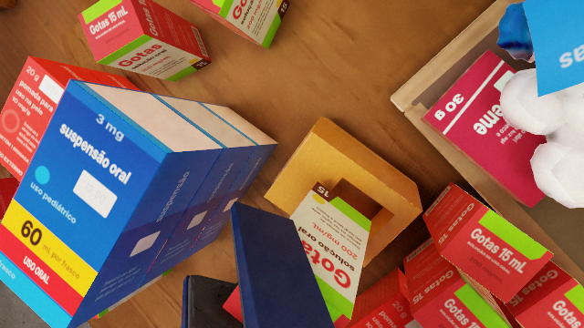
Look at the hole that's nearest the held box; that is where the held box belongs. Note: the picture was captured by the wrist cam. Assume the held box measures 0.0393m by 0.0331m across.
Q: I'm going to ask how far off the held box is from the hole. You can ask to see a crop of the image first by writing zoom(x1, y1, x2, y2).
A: zoom(270, 130, 460, 320)
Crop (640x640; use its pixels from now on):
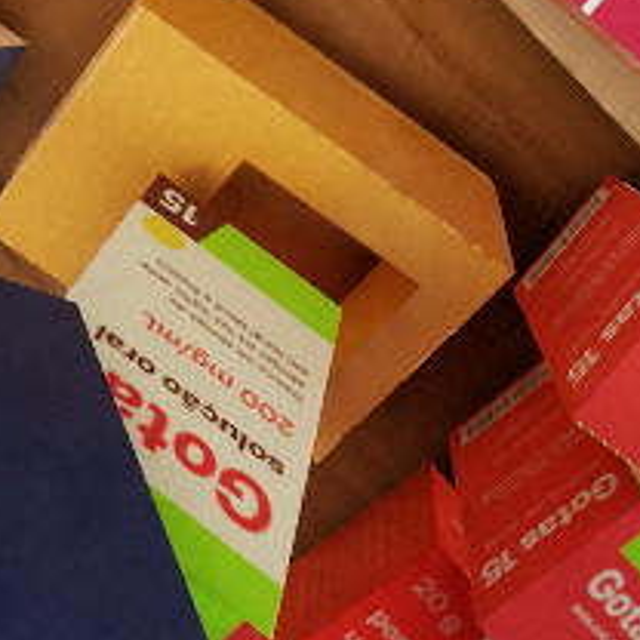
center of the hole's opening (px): [276, 284]
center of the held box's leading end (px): [196, 305]
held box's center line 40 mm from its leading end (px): [143, 413]
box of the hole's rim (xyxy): [138, 158, 422, 401]
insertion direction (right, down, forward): [0.22, -0.37, 0.90]
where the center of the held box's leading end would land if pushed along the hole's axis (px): [207, 262]
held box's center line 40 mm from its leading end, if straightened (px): [163, 445]
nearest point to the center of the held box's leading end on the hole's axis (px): [270, 329]
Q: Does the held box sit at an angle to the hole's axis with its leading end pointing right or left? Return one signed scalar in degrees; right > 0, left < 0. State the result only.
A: 5
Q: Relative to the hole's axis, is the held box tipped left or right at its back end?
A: left
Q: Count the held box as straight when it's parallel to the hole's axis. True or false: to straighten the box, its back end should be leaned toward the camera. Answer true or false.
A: false
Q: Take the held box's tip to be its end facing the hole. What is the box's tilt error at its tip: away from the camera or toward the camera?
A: The tip is off by 7° away from the camera.
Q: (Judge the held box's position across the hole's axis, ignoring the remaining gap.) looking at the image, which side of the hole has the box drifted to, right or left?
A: left
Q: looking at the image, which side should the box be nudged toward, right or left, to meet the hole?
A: right
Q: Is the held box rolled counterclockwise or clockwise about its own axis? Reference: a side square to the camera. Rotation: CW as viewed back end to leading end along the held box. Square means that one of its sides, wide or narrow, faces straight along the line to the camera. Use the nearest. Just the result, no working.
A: clockwise
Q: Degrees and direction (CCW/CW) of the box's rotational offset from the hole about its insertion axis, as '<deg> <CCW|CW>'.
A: 2 CCW
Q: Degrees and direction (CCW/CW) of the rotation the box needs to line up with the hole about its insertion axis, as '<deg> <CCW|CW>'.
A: 2 CW
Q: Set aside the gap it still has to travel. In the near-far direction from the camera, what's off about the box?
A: It's too near the camera.
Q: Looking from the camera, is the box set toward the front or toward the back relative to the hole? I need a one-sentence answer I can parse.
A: It is set toward the front.
